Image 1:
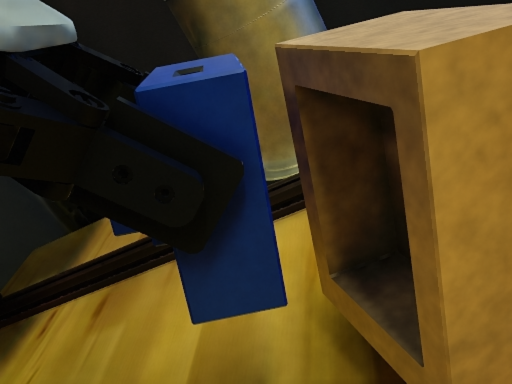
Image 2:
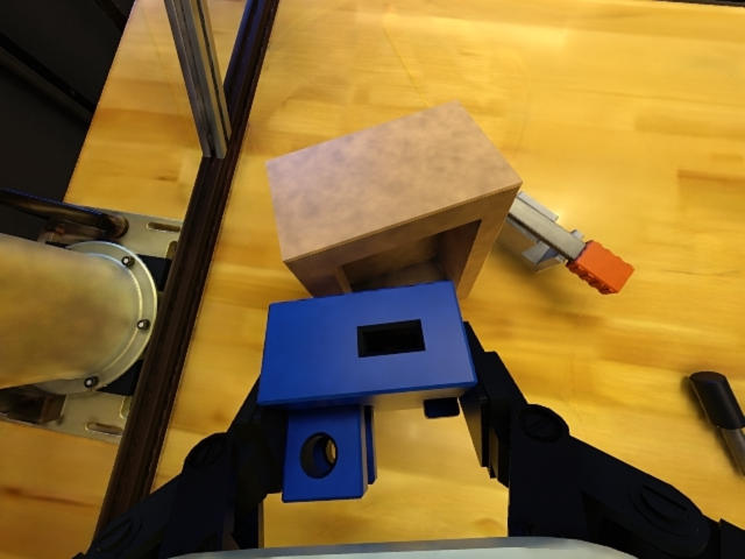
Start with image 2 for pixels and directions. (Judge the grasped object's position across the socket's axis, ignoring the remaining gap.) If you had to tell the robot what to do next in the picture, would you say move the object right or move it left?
I'd say move it right.

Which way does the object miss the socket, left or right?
left

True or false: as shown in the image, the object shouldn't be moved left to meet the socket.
True

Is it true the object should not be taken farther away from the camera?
No

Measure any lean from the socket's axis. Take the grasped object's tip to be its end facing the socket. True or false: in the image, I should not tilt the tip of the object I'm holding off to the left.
False

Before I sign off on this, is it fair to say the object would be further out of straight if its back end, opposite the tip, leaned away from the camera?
No

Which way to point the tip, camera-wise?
Toward the camera.

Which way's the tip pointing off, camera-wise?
Away from the camera.
